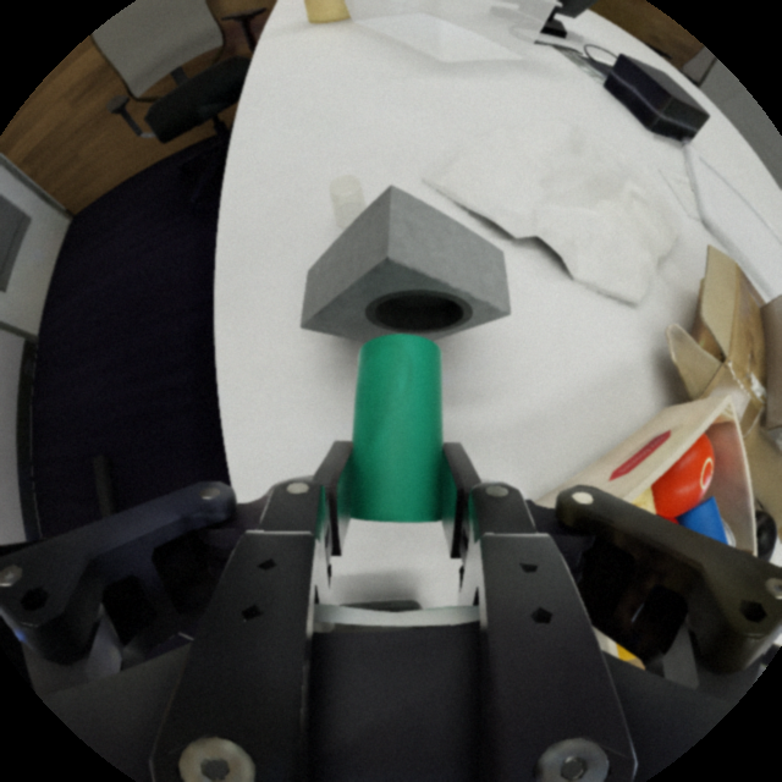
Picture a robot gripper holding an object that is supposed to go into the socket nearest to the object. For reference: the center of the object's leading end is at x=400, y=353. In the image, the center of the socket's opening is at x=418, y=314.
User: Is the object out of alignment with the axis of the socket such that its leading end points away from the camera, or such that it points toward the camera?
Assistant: Away

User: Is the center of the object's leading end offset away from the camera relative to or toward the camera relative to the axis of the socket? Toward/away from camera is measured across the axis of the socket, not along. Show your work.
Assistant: Leading end at x=400, y=353, socket at x=418, y=314
Gap along the axis ≈ 18.5 mm
Pushed straight in, it lands at x=401, y=308
Its miss has a component of 5.9 px toward the camera
Scale that way ≈ 1.0 px/mm
Offset = 5.9 / 1.0 = 5.9 mm
=> Toward

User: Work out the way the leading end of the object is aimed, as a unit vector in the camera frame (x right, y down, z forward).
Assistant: [0.03, -0.94, 0.35]

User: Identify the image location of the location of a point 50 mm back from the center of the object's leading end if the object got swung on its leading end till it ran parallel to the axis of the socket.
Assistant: x=396, y=488
